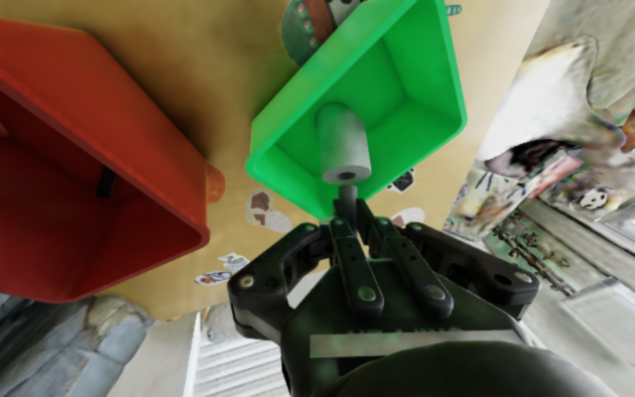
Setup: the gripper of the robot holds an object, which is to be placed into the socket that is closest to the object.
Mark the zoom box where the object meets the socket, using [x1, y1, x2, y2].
[290, 150, 390, 250]
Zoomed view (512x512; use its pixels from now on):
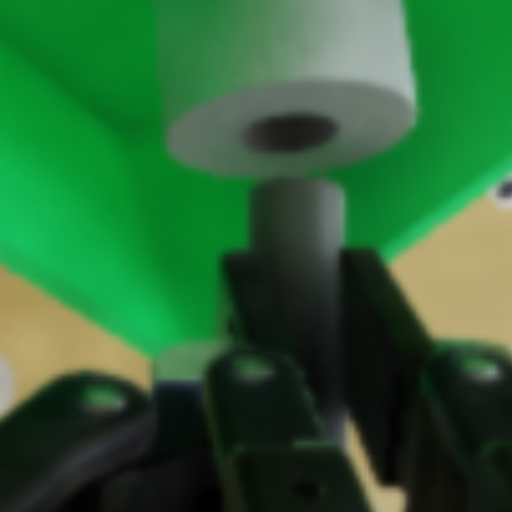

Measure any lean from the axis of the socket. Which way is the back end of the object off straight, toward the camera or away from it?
Away from the camera, by 5°.

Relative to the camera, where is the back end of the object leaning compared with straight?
Away from the camera

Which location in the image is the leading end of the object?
(294, 184)

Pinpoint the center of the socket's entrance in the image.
(288, 134)

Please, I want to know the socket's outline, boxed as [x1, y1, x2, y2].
[238, 113, 339, 153]

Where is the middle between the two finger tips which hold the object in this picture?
(293, 302)

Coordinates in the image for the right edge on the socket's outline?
(339, 128)

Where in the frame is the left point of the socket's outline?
(238, 140)

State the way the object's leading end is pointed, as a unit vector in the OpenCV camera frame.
[0.01, -0.98, 0.18]

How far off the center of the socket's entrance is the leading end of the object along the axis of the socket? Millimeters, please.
8.3 mm

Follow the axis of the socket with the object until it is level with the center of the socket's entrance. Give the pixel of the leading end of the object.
(289, 139)
